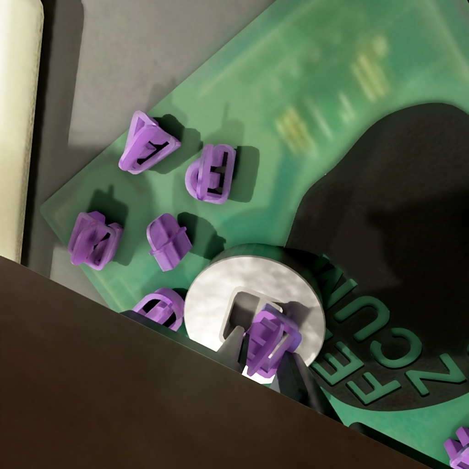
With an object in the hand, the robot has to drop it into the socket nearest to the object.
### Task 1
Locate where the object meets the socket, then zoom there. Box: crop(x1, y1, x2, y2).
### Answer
crop(190, 250, 360, 420)
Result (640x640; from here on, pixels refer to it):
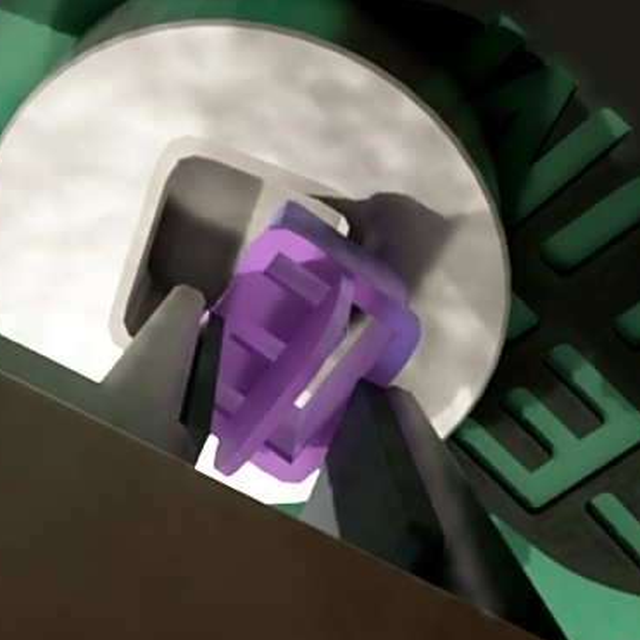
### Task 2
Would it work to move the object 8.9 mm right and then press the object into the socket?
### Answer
No. That move goes the wrong way. Swing the object's tail end 4 deg farther from the camera, pivoting on its leading end. Roll it 14 deg counterclockwise, as seen from its tail end. Move the object 8.9 mm left. Then guide it straight in.
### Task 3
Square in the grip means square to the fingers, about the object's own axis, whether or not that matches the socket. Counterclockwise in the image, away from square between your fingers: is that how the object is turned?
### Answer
No
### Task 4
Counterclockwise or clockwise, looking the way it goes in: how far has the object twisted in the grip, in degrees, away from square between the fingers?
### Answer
clockwise, 11 degrees
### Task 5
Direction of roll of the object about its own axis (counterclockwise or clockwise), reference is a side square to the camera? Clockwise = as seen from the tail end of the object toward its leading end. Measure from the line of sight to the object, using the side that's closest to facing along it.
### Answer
clockwise
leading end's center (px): (295, 309)
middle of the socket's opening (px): (229, 277)
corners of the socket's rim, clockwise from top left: (178, 145), (358, 216), (278, 403), (111, 333)
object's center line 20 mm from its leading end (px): (276, 402)
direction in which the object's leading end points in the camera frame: [0.21, -0.18, 0.96]
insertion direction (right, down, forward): [0.21, -0.25, 0.94]
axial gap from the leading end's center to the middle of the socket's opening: 3.5 mm
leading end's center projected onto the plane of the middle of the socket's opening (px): (298, 294)
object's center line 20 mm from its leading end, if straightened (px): (276, 415)
